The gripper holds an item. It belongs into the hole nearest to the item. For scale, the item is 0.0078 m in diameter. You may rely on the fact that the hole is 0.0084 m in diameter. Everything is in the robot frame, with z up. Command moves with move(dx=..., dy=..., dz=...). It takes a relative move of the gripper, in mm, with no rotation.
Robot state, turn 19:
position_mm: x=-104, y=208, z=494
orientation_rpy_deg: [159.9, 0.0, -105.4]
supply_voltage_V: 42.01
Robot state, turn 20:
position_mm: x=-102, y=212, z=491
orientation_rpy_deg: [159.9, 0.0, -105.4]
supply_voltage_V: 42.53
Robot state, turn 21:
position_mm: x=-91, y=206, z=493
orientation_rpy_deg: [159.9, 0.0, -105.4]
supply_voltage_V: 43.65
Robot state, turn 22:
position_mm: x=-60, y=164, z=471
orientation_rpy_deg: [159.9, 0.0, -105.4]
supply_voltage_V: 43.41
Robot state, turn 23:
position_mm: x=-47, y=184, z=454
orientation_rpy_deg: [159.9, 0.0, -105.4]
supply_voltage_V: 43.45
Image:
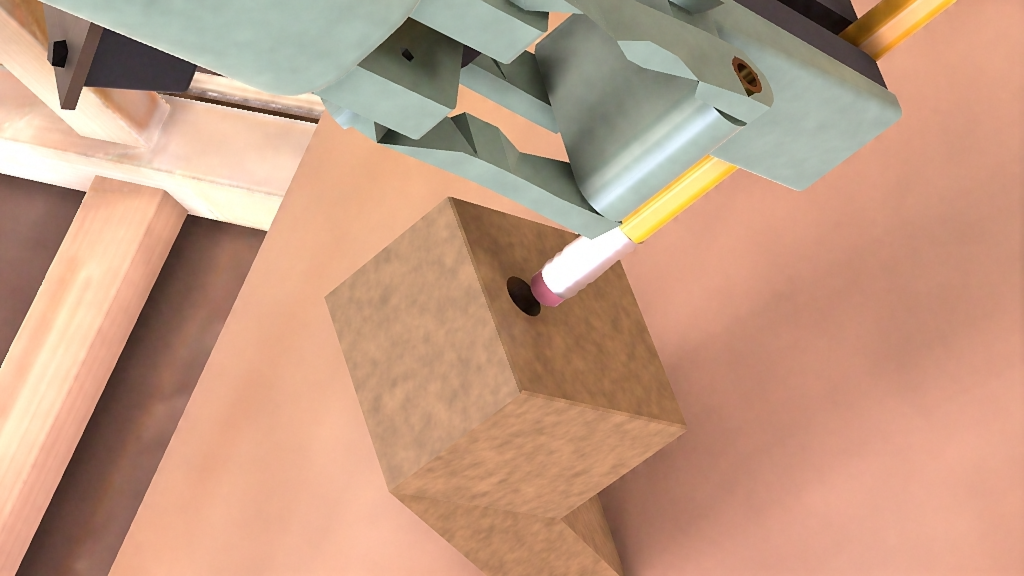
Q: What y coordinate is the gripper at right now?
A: 184
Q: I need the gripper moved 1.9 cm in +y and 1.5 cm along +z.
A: move(dx=0, dy=19, dz=15)
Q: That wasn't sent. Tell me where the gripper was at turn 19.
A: x=-104, y=208, z=494
